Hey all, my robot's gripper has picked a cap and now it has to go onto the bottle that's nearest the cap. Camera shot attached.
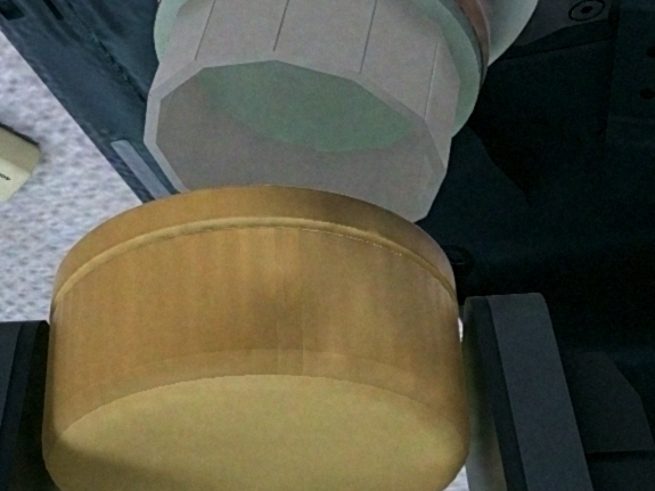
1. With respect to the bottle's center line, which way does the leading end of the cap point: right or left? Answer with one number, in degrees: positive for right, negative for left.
-14

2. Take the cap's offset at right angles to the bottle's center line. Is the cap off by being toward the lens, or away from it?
Toward the lens, 0.8 mm.
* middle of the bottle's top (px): (290, 156)
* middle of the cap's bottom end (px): (254, 300)
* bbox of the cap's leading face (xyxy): [53, 183, 453, 389]
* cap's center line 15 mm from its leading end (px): (257, 441)
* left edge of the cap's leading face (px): (52, 289)
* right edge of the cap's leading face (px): (447, 309)
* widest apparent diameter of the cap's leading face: 401 px
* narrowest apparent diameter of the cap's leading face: 206 px
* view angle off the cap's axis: 60°
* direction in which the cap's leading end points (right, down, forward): [-0.03, -0.79, 0.61]
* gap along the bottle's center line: 19.1 mm
